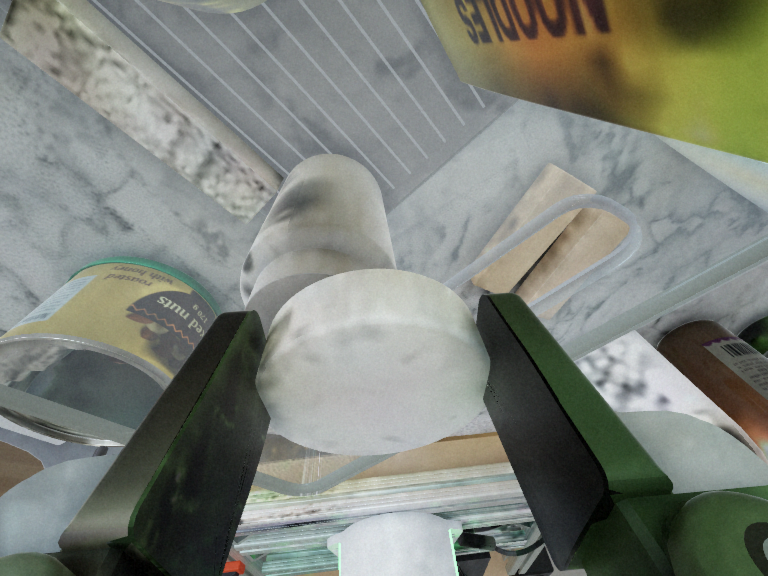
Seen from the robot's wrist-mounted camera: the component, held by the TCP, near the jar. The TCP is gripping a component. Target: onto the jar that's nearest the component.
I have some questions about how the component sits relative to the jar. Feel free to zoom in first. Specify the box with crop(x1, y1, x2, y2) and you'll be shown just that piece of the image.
crop(160, 120, 570, 530)
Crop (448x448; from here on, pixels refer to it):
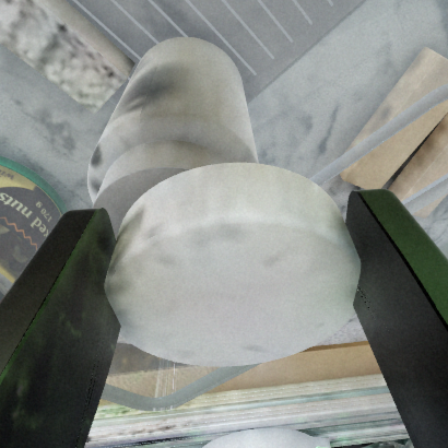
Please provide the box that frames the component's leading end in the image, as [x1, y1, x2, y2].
[118, 161, 344, 312]
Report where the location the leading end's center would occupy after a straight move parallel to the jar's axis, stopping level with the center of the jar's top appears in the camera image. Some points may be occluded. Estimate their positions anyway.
(230, 202)
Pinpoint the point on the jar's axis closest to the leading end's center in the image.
(165, 283)
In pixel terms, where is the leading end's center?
(233, 251)
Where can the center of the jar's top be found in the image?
(172, 232)
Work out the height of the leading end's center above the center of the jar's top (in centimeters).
1.6 cm
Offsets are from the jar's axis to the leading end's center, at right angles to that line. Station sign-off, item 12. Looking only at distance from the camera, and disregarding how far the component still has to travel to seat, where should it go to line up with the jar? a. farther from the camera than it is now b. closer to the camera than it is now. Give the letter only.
a
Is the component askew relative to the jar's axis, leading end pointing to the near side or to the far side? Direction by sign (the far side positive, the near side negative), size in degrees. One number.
-2.2
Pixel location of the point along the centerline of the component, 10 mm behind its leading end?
(236, 292)
